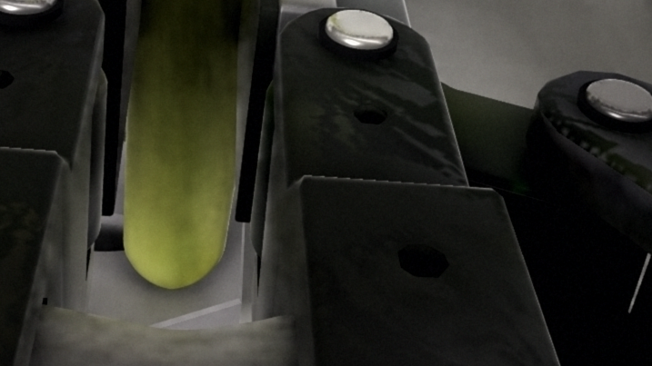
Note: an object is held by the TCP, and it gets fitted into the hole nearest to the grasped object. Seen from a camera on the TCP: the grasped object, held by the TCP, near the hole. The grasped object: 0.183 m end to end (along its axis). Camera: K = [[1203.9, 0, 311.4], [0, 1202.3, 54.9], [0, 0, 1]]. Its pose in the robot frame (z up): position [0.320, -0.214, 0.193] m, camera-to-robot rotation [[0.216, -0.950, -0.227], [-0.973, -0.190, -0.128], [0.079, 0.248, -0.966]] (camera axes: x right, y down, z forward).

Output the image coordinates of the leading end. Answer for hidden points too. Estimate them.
[172, 271]

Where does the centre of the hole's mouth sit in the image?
[101, 231]

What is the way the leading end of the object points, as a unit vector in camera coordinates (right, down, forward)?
[-0.12, 0.85, 0.51]

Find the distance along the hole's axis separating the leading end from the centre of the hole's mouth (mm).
0.9

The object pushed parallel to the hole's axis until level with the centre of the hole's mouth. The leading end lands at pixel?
[171, 277]

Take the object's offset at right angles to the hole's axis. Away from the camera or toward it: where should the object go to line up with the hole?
Away from it

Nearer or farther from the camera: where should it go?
farther

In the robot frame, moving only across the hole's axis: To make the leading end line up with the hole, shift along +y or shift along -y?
+y

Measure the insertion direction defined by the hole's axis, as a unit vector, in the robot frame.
[-0.95, -0.10, -0.28]

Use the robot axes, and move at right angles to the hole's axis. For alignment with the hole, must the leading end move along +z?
no

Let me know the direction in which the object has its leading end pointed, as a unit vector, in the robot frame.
[-0.95, -0.11, -0.29]

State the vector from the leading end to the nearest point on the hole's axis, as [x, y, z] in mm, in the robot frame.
[1.2, 10.1, -7.9]
